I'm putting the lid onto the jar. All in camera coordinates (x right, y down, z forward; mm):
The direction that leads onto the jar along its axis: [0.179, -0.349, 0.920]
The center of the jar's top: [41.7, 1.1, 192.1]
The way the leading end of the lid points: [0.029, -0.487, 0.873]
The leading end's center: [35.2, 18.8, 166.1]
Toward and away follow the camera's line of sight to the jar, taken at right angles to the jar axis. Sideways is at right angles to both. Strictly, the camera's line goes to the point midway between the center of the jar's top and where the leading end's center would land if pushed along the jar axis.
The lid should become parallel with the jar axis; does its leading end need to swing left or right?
right
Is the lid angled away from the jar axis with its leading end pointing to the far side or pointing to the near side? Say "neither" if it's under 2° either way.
near side
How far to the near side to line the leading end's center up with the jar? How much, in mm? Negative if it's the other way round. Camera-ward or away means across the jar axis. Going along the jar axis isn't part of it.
7
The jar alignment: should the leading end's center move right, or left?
right
